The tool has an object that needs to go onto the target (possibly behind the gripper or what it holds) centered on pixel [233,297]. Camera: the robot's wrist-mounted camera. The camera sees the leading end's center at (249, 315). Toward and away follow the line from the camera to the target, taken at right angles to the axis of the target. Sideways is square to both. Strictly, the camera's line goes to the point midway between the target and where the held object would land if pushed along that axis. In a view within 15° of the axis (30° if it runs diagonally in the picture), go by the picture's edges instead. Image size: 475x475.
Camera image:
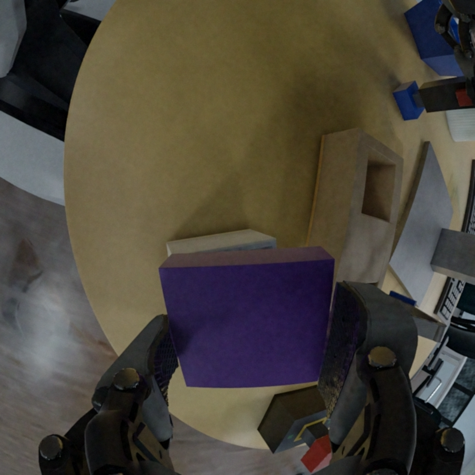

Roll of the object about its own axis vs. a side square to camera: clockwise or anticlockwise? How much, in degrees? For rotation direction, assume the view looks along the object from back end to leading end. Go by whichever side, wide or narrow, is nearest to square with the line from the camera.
anticlockwise, 1°
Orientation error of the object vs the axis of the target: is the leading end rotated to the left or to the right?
right
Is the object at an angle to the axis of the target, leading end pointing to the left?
no
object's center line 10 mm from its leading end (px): (249, 328)
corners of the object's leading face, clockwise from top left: (171, 253), (321, 245), (310, 359), (192, 364)
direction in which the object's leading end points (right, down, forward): [0.03, -0.24, 0.97]
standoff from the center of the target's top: 21.2 mm
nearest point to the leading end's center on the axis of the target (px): (250, 315)
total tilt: 24°
